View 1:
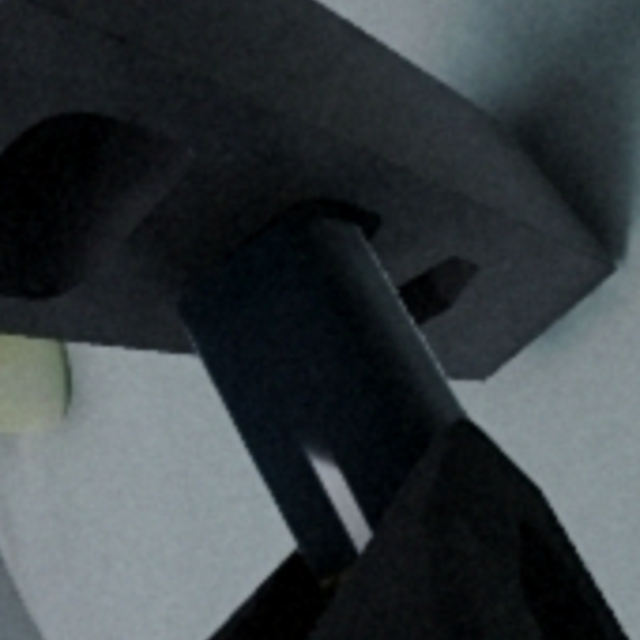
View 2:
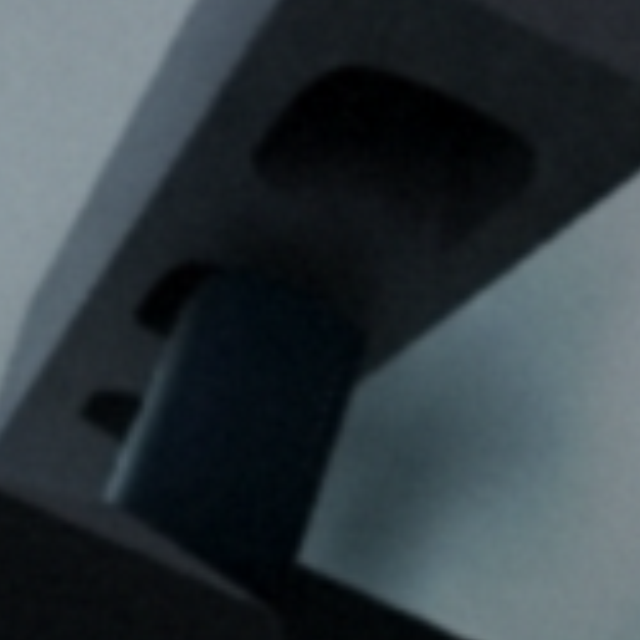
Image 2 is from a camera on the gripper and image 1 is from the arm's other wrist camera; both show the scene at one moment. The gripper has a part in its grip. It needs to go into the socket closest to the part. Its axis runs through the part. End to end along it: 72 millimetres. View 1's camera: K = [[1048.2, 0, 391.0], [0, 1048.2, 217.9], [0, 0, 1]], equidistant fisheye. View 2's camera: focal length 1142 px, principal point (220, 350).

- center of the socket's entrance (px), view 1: (282, 267)
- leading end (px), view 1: (263, 267)
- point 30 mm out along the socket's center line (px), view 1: (406, 461)
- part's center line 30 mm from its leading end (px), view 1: (386, 489)
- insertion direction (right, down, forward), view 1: [-0.52, -0.74, 0.43]
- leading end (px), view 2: (278, 320)
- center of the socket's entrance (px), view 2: (240, 322)
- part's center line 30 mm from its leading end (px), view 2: (195, 543)
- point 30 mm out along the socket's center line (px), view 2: (189, 536)
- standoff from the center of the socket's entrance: 0.3 cm
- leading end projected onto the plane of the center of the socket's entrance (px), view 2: (283, 298)
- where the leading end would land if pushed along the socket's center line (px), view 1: (251, 247)
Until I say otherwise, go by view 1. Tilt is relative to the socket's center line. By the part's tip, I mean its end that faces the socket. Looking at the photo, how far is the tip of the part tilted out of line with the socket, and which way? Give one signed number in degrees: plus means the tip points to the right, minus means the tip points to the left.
3°
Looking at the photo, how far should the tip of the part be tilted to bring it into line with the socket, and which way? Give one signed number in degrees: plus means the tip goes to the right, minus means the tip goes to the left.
-3°
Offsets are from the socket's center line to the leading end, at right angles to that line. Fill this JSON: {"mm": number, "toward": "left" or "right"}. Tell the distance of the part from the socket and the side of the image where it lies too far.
{"mm": 2, "toward": "left"}
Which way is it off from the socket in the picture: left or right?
Left
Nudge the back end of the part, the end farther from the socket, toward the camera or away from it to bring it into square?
Toward the camera
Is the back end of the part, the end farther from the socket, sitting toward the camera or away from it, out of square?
Away from it
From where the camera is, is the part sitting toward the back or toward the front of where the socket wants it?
front
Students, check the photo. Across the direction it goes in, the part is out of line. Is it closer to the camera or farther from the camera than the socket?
Closer
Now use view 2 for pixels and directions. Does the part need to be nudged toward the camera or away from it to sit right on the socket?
Away from it
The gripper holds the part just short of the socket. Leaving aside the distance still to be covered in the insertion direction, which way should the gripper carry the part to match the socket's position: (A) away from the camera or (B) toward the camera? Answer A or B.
A
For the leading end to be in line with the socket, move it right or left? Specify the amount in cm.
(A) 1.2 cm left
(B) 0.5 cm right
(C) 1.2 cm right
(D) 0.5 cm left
D
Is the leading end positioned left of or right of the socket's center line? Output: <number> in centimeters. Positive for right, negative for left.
0.5
